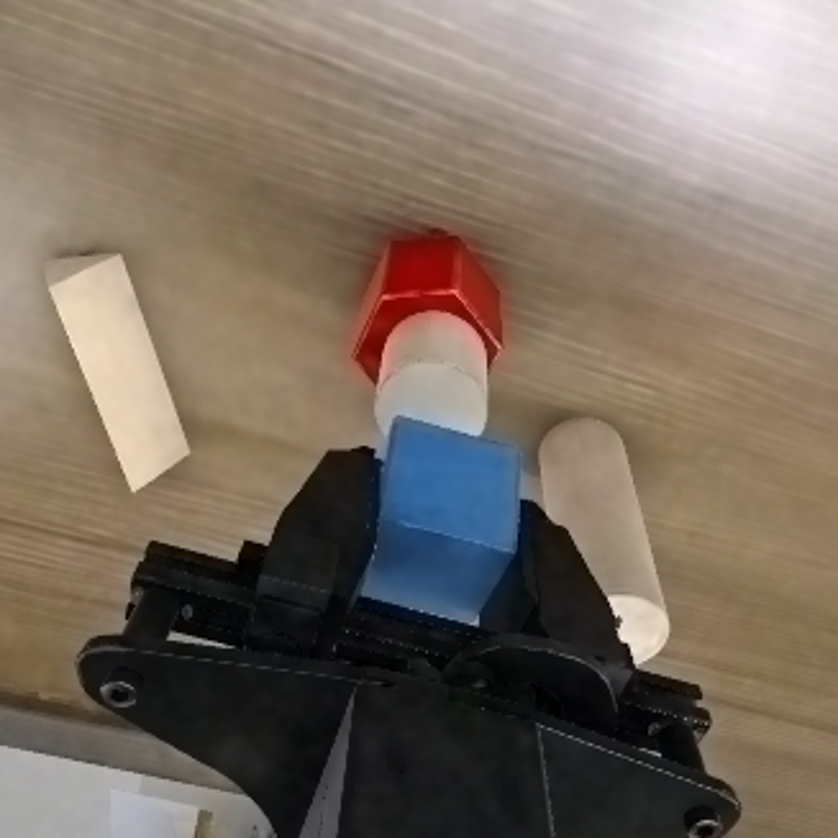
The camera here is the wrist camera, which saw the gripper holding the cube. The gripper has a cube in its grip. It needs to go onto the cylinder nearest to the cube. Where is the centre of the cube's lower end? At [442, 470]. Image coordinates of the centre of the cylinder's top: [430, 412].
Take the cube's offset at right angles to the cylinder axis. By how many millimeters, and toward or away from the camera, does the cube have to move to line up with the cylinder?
5 mm away from the camera.

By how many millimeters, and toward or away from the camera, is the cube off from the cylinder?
5 mm toward the camera.

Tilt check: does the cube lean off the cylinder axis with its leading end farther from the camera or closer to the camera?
Closer

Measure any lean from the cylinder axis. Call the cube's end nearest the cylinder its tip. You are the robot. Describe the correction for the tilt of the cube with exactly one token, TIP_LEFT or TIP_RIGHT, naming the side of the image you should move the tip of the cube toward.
TIP_LEFT

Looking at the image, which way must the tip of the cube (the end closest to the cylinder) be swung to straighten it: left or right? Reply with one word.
left

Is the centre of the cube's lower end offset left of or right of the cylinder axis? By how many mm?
Right, 4 mm
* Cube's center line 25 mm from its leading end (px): [428, 560]
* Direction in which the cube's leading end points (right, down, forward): [0.11, -0.78, 0.62]
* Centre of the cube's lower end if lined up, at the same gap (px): [424, 487]
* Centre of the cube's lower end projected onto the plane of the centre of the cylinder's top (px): [446, 396]
